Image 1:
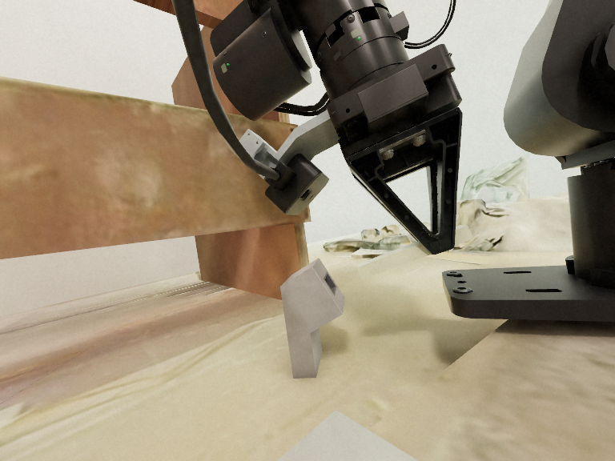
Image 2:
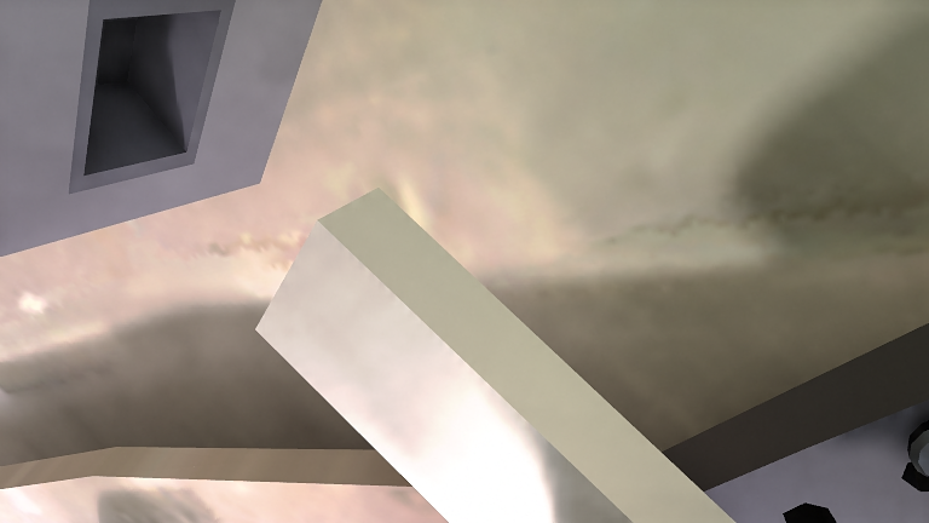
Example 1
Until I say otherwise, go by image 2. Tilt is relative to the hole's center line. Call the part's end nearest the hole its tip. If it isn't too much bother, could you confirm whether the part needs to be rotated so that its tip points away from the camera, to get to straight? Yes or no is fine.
Yes
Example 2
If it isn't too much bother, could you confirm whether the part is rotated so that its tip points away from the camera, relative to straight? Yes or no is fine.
No
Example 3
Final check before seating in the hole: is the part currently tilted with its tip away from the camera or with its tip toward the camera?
It is tilted with its tip 9° toward the camera.
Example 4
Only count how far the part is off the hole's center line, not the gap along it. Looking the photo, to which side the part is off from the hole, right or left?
Right
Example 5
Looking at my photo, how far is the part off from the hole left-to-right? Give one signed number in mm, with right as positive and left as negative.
+2 mm
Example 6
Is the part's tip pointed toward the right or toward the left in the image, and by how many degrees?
Toward the left, 6°
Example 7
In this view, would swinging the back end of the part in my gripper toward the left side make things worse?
No
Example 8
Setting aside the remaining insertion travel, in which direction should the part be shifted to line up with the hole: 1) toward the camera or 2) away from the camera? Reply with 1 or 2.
1
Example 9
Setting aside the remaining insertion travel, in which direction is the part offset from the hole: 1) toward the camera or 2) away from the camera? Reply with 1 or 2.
2
